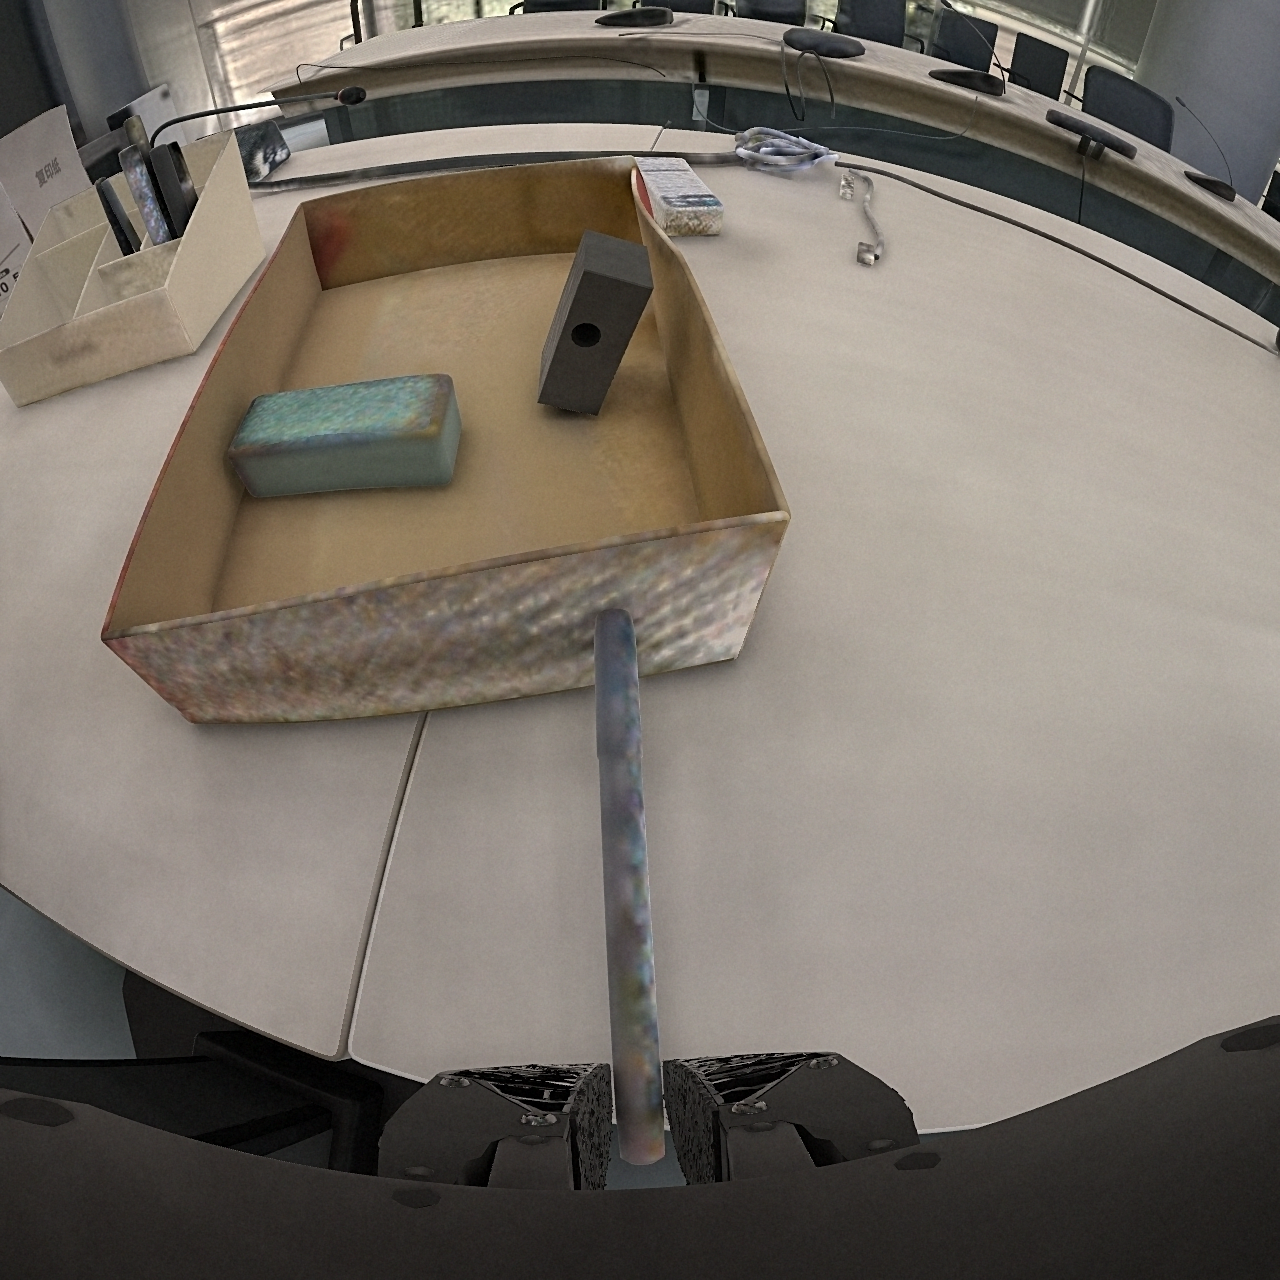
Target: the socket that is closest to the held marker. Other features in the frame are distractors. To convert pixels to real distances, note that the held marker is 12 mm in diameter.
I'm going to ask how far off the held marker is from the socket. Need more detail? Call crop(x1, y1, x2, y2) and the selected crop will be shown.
crop(320, 160, 860, 700)
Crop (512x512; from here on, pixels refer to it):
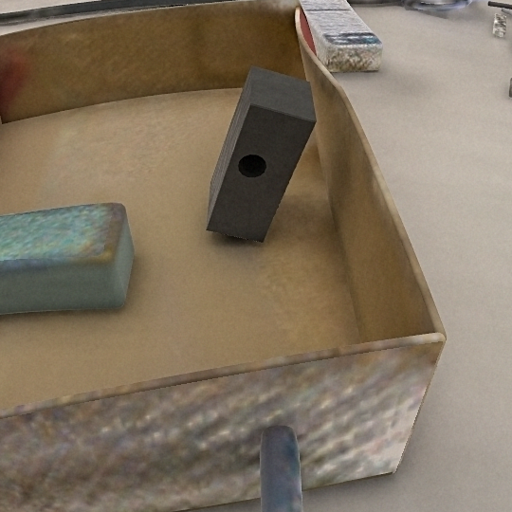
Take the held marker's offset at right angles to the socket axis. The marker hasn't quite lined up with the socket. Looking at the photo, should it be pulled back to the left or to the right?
It should be pulled back to the left.
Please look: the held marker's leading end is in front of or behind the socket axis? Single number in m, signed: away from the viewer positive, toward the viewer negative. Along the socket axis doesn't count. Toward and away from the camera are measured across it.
0.004
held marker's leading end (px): (278, 431)
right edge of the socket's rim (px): (266, 165)
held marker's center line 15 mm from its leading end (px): (280, 474)
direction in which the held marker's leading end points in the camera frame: [-0.06, -0.86, 0.51]
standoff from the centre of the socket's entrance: 0.140 m
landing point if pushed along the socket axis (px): (269, 173)
